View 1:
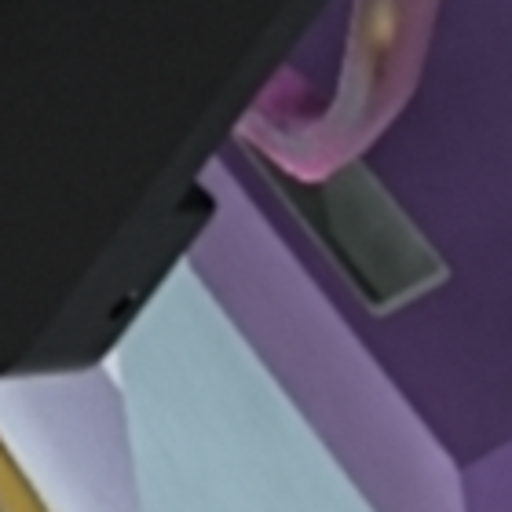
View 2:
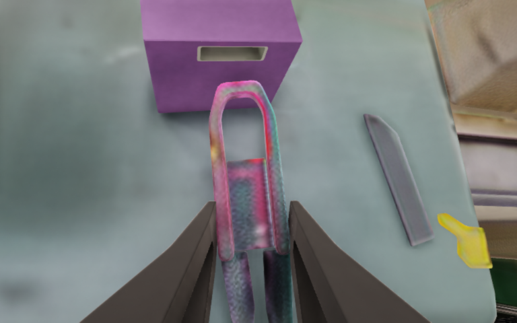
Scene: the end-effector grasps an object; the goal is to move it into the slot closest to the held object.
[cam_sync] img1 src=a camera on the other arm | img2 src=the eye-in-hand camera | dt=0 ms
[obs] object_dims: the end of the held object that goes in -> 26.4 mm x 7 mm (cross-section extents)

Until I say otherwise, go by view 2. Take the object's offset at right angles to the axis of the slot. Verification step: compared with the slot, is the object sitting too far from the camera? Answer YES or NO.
NO
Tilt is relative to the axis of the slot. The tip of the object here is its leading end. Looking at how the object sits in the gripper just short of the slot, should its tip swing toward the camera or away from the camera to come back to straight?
Its tip should swing 16° away from the camera.
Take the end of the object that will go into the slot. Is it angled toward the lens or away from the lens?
Toward the lens
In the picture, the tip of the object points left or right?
right
